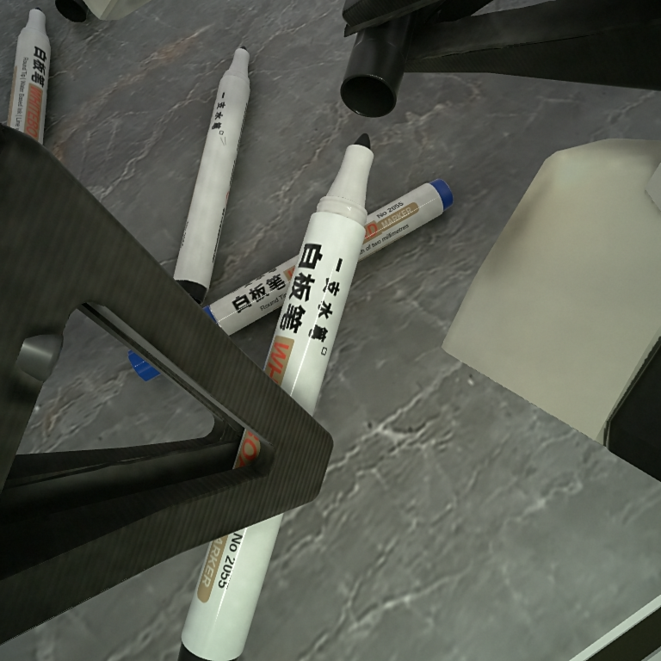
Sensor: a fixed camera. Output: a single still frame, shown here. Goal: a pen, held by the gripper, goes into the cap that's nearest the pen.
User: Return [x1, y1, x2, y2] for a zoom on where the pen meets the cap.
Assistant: [280, 50, 500, 270]
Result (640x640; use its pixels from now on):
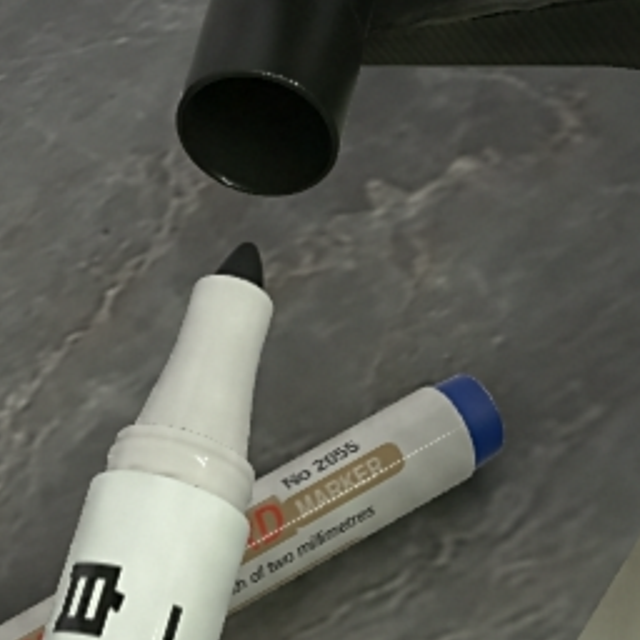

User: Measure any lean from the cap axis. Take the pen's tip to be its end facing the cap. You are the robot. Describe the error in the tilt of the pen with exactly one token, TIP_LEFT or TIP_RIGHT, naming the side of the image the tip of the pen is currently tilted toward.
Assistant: TIP_RIGHT

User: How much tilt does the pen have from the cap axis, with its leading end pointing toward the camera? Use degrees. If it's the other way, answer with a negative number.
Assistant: 9

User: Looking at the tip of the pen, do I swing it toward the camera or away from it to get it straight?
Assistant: Away

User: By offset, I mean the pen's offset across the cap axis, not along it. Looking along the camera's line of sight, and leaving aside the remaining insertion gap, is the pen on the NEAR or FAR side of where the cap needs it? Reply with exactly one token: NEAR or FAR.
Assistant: FAR

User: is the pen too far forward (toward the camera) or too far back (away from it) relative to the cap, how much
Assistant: too far back, 2.3 mm
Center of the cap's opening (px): [256, 137]
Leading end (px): [250, 243]
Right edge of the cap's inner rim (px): [326, 158]
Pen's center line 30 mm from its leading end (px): [149, 577]
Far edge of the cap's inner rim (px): [243, 187]
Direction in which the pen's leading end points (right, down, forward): [0.28, -0.95, 0.10]
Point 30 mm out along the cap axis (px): [170, 447]
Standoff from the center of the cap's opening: 8.3 mm
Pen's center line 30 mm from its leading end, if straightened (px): [164, 560]
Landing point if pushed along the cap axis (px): [272, 162]
